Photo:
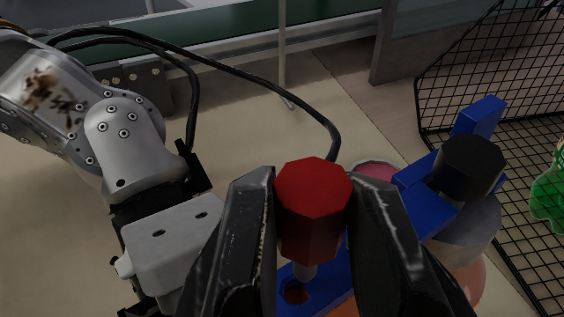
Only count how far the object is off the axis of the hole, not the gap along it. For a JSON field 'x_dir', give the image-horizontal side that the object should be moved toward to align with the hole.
left
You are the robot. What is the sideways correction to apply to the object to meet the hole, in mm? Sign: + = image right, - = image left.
-1.8 mm
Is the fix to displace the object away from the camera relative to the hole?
No
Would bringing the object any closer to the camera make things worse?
No
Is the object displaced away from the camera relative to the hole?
Yes
